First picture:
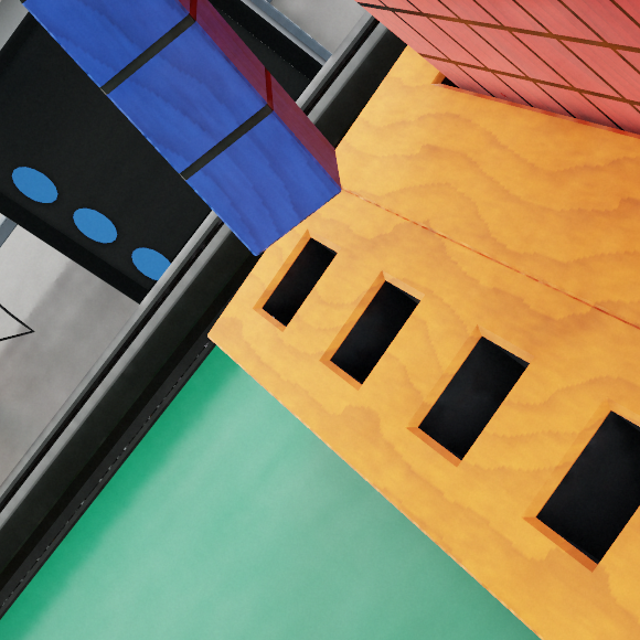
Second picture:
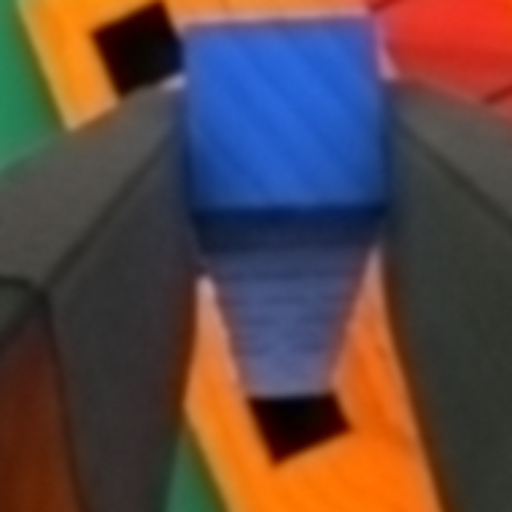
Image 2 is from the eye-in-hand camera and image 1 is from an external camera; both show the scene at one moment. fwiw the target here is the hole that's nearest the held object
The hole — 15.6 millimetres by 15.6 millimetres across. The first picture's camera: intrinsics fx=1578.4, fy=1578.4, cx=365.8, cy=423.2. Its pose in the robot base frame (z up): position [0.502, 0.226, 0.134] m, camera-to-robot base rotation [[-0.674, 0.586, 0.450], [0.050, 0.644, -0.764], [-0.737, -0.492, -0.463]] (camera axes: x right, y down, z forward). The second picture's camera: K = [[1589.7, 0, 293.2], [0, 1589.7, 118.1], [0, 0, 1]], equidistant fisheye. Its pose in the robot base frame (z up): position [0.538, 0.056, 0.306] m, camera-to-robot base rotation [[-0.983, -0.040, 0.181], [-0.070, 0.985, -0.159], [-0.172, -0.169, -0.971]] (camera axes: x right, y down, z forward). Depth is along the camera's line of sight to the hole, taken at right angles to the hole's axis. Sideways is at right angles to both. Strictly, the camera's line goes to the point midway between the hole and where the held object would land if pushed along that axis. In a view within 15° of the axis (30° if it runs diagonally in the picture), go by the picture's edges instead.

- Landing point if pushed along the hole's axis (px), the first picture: [476, 335]
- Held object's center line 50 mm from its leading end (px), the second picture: [283, 302]
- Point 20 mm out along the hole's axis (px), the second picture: [274, 410]
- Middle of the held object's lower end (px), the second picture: [283, 350]
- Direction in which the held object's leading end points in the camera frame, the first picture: [0.61, 0.65, 0.45]
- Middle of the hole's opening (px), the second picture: [294, 409]
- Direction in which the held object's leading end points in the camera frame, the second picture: [-0.01, 0.26, 0.96]
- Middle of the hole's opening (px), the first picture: [467, 393]
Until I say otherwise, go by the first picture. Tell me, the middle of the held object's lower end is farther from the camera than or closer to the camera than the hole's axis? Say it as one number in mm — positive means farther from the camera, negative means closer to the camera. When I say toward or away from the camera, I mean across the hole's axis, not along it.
+7.4
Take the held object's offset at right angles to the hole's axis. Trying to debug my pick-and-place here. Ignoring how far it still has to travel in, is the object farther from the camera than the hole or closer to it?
Farther
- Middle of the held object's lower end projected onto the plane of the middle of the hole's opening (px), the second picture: [316, 355]
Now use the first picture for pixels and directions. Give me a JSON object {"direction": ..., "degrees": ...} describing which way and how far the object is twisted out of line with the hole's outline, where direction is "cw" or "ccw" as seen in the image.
{"direction": "cw", "degrees": 21}
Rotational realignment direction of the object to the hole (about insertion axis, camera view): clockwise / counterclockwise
counterclockwise
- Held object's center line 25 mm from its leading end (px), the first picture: [166, 55]
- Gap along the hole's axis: 32.8 mm
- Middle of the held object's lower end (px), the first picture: [296, 202]
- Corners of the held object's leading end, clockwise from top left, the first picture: [254, 213], [336, 149], [343, 191], [255, 258]
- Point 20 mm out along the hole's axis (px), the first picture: [357, 315]
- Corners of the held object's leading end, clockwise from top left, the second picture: [236, 308], [325, 304], [330, 392], [240, 396]
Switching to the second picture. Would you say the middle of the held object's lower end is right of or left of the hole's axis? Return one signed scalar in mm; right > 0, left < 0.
+3.9
